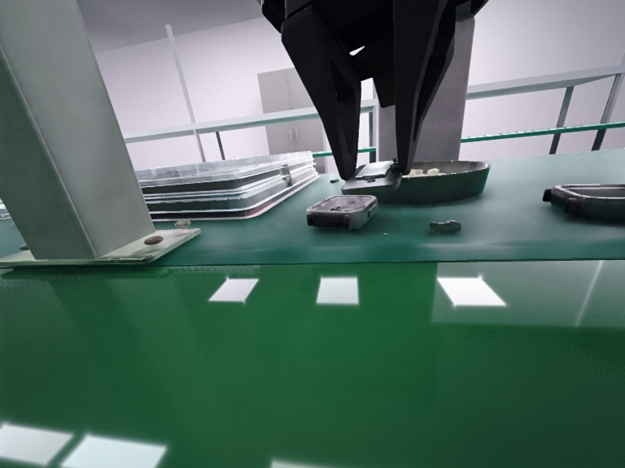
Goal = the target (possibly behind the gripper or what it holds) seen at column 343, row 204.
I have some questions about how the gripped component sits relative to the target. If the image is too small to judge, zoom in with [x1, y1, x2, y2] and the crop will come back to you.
[240, 50, 490, 300]
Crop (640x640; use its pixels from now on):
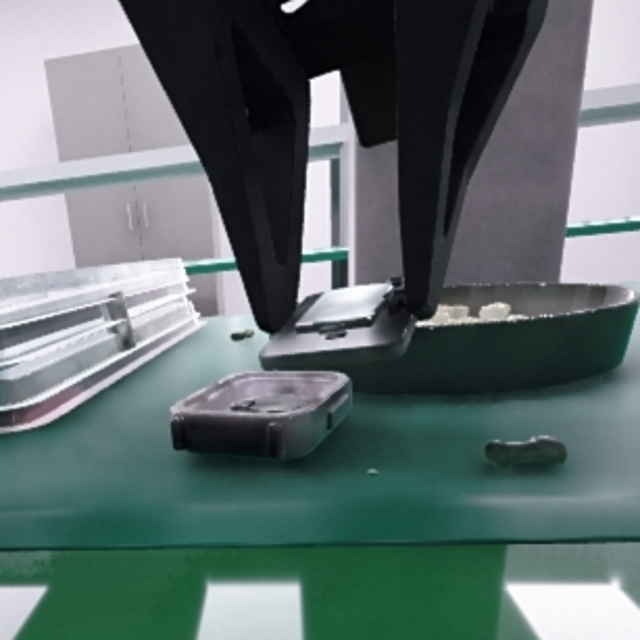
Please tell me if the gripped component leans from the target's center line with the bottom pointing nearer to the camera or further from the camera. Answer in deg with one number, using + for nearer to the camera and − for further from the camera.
-11
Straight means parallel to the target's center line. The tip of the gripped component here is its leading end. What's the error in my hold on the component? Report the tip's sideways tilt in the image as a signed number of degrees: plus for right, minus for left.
9°
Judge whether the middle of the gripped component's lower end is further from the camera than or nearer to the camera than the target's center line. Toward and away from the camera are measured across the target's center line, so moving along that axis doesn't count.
Nearer
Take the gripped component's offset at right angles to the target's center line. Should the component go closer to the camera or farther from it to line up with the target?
Farther
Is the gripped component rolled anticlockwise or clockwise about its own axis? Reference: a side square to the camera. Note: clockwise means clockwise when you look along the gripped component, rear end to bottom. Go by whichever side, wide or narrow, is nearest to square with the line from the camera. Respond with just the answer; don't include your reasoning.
Clockwise
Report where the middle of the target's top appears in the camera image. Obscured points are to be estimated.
(264, 395)
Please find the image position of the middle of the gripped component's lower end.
(348, 328)
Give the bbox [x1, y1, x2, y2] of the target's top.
[184, 377, 336, 419]
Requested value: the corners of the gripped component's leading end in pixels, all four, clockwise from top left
(309, 306), (431, 289), (402, 359), (257, 372)
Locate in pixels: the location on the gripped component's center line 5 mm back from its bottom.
(344, 306)
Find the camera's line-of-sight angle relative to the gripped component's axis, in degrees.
70
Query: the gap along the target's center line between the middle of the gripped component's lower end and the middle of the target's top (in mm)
16
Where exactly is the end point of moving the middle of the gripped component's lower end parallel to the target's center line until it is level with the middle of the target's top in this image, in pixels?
(348, 398)
